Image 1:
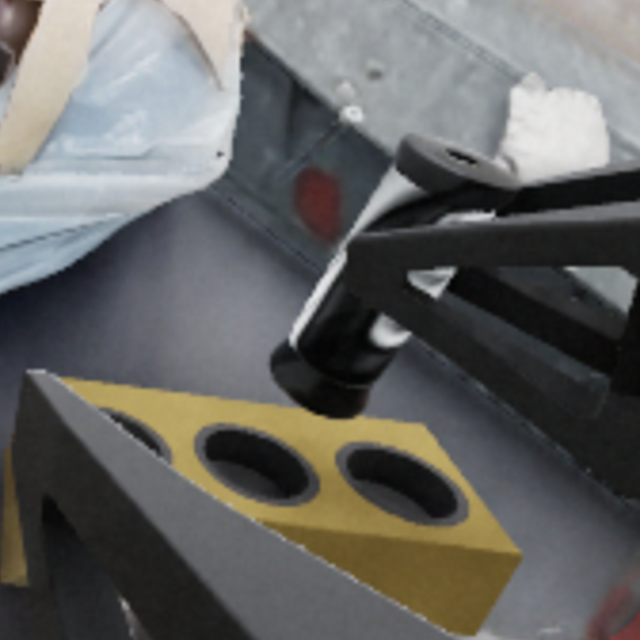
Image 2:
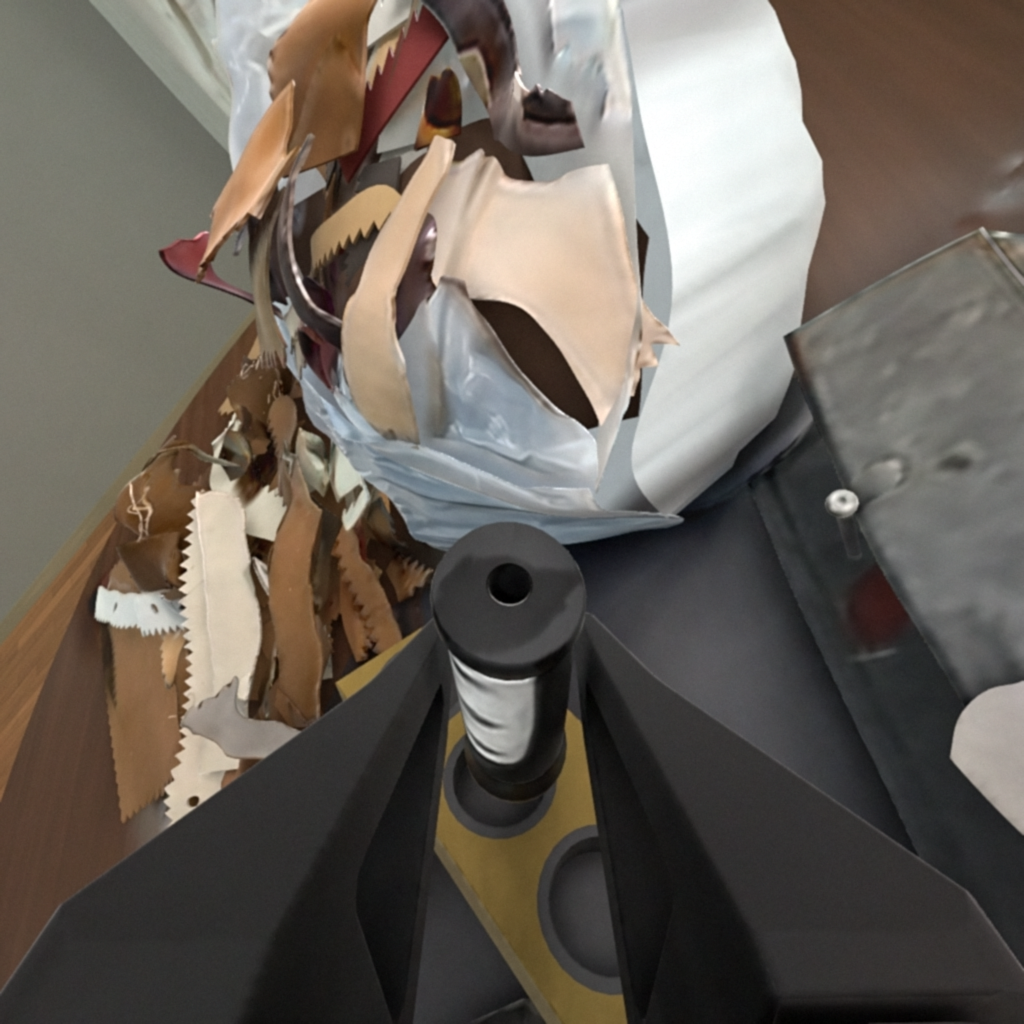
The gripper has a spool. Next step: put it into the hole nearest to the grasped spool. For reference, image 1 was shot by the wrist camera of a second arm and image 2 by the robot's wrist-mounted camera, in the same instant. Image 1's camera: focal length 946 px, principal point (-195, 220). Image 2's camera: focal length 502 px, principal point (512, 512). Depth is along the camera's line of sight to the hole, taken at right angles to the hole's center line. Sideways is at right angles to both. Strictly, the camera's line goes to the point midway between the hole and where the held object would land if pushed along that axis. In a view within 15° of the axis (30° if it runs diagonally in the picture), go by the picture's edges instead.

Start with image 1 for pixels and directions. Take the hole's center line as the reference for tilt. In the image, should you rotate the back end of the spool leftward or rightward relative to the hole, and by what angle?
Leftward, 8.0°
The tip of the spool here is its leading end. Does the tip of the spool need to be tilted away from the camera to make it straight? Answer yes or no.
no
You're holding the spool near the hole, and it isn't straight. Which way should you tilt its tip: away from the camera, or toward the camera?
toward
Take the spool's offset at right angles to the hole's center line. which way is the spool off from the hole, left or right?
right
